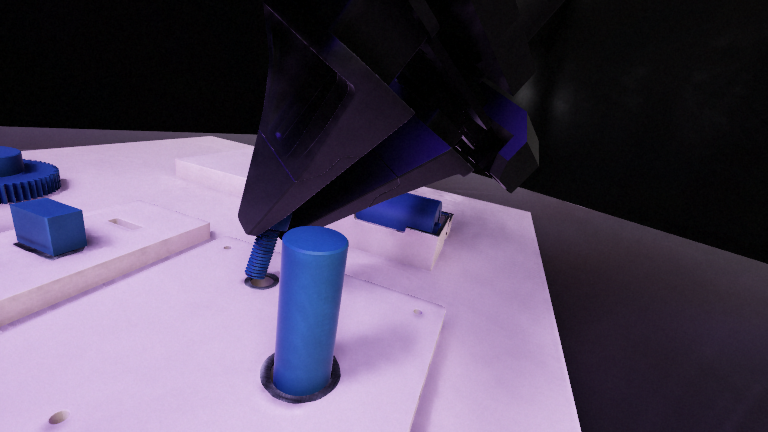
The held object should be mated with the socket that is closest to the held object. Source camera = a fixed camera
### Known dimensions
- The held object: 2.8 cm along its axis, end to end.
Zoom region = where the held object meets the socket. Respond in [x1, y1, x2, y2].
[210, 210, 310, 310]
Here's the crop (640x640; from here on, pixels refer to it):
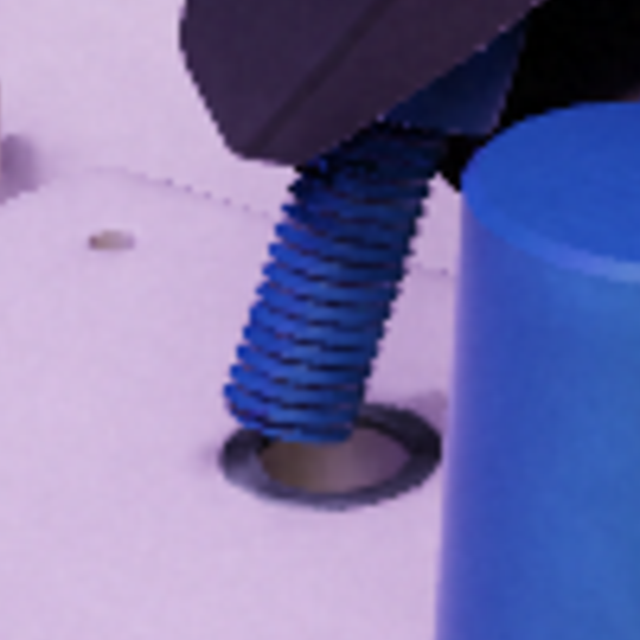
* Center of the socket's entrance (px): x=334, y=452
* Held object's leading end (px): x=286, y=417
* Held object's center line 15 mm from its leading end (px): x=362, y=183
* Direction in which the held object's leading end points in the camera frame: [-0.33, 0.94, 0.07]
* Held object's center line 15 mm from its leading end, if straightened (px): x=295, y=191
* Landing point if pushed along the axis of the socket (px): x=284, y=465
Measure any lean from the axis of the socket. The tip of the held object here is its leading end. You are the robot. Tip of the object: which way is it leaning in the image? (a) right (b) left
b
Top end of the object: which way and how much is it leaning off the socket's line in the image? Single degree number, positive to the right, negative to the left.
14°
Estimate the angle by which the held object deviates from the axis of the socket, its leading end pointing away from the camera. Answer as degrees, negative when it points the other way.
-11
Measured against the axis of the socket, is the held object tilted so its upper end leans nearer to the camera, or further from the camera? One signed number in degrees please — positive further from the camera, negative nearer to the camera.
11
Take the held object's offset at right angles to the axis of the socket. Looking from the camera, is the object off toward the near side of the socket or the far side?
Near side
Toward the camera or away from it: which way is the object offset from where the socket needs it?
Toward
